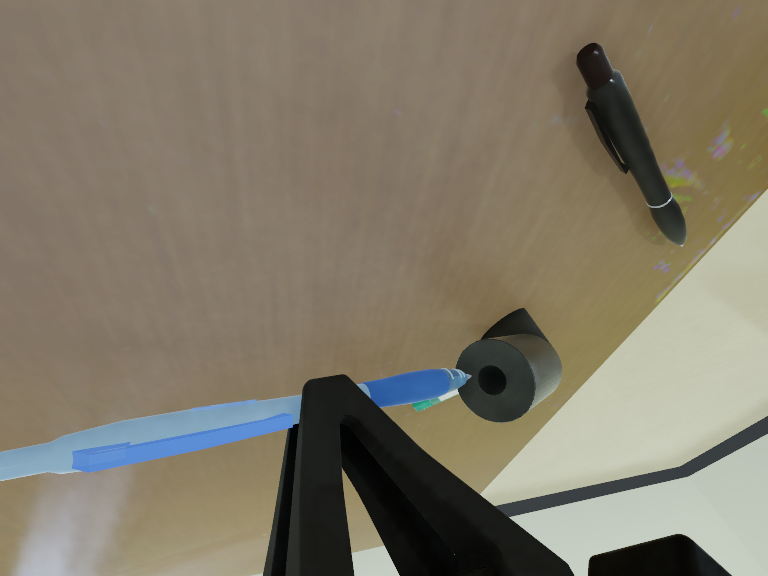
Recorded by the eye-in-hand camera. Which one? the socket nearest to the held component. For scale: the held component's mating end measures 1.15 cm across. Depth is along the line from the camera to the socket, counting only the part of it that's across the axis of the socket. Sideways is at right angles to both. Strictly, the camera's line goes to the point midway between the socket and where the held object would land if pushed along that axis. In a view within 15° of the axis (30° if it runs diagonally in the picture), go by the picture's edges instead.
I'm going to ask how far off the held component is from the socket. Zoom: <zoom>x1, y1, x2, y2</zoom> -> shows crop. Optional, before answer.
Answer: <zoom>410, 300, 540, 430</zoom>
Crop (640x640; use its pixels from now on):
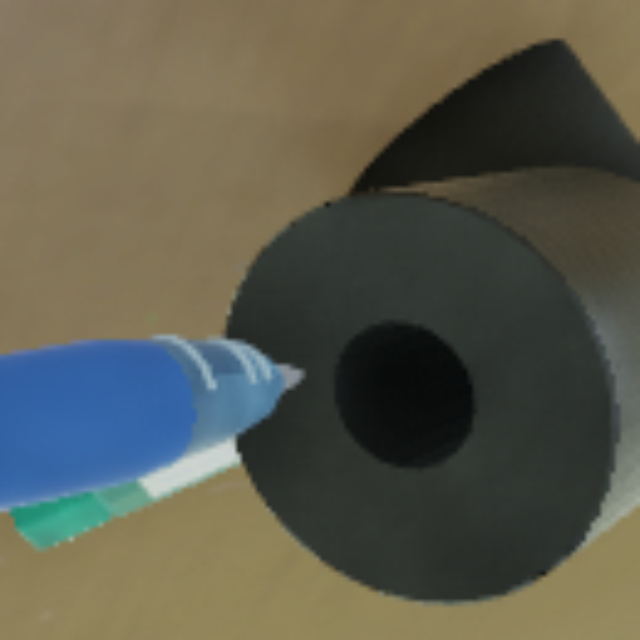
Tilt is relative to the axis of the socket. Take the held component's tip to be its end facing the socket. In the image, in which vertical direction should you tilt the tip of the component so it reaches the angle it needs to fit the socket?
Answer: Up
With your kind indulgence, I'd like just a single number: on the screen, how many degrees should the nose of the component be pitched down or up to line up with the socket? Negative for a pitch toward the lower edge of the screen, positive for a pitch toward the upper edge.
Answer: +5°
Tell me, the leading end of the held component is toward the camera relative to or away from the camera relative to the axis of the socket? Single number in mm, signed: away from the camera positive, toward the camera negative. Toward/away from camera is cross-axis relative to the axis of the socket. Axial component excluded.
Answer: 4
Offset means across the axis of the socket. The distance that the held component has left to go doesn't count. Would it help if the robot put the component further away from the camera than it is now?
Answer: No
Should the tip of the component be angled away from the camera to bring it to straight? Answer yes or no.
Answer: yes
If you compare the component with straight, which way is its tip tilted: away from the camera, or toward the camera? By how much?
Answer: Toward the camera, 15 degrees
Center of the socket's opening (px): (402, 394)
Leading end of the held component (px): (299, 374)
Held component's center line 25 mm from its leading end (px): (95, 413)
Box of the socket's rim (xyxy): [334, 321, 474, 468]
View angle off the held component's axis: 41 degrees
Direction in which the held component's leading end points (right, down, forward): [0.81, 0.03, 0.59]
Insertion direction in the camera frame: [0.62, 0.06, 0.78]
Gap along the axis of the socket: 9 mm
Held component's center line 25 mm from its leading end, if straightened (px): (164, 418)
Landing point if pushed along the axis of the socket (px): (341, 360)
